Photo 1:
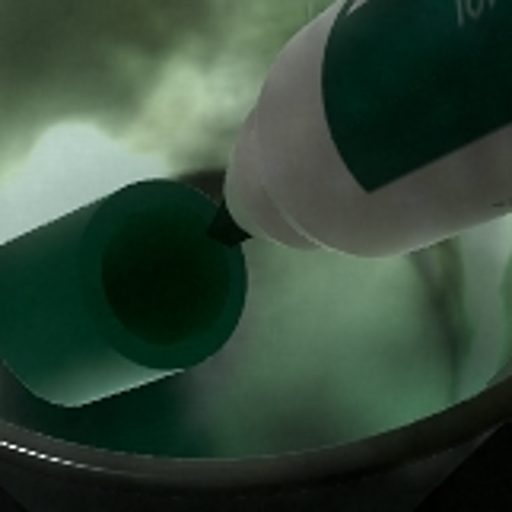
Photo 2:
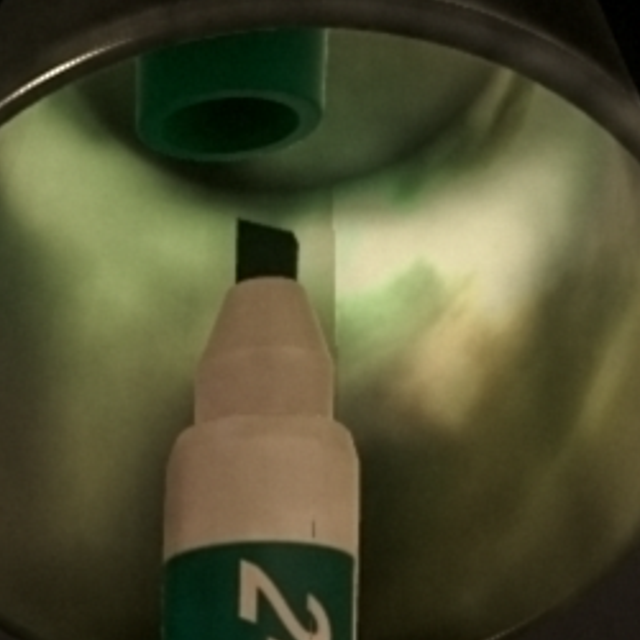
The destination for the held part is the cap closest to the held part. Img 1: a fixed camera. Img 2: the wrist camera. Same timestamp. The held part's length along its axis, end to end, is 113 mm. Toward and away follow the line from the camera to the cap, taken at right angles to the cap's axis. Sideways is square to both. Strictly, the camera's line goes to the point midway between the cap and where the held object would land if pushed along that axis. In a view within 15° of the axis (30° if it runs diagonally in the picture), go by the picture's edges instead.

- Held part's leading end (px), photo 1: (225, 220)
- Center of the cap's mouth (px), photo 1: (166, 274)
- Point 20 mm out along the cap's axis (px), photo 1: (291, 229)
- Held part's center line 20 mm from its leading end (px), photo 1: (350, 151)
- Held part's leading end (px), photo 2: (261, 220)
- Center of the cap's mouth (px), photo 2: (229, 126)
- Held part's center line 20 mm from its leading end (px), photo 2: (255, 445)
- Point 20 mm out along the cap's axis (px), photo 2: (227, 355)
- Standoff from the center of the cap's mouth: 9 mm
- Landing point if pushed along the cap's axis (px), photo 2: (262, 119)
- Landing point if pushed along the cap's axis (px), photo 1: (175, 240)
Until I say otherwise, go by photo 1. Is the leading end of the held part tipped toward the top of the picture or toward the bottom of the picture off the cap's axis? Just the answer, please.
Down
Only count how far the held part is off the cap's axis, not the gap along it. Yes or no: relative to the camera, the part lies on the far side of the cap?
Yes
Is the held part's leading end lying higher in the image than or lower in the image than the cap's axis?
Higher
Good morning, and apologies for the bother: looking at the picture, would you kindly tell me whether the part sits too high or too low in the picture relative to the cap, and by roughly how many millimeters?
Too high, by 2 mm
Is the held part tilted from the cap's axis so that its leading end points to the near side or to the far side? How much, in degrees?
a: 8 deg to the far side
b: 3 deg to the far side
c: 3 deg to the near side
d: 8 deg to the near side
b
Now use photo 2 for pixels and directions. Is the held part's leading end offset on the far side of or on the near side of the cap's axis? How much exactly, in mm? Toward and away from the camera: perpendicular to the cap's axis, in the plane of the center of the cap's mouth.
1 mm to the near side
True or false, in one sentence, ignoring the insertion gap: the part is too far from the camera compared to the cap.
False, it is not too far from the camera.
